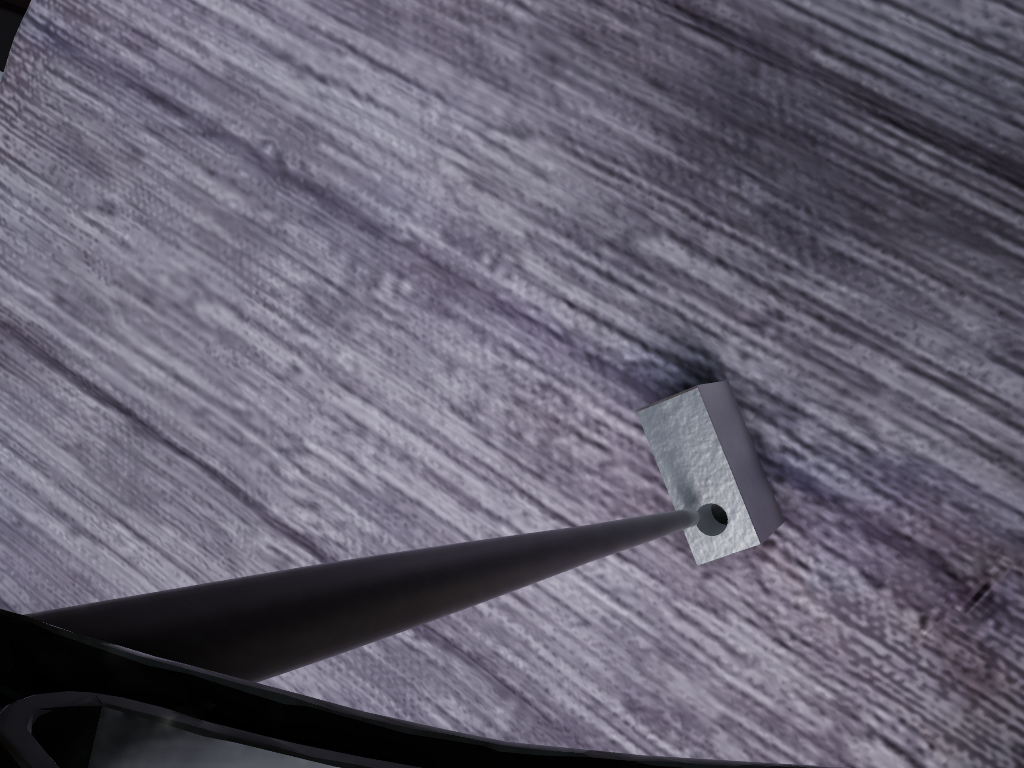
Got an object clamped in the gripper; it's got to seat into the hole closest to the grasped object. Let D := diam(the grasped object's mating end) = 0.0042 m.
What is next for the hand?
Tilt the object's rear end 4.8 degrees toward the bottom of the picture, pivoting on its leading end. Shift the object 3.2 mm to the right and 1.1 mm toward the bottom of the picture. Then push it straight in.

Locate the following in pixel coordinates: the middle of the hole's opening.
[711, 519]

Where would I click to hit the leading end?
[691, 517]

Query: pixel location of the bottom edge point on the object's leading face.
[691, 526]

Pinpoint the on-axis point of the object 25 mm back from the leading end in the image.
[661, 524]

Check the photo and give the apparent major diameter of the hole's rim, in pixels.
33

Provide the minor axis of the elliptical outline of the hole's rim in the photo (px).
32

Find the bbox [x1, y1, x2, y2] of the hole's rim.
[695, 503, 727, 536]

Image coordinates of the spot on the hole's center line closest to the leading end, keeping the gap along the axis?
[706, 523]

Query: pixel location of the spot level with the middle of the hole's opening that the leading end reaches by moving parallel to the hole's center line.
[696, 513]

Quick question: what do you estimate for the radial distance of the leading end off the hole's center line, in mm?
3.4
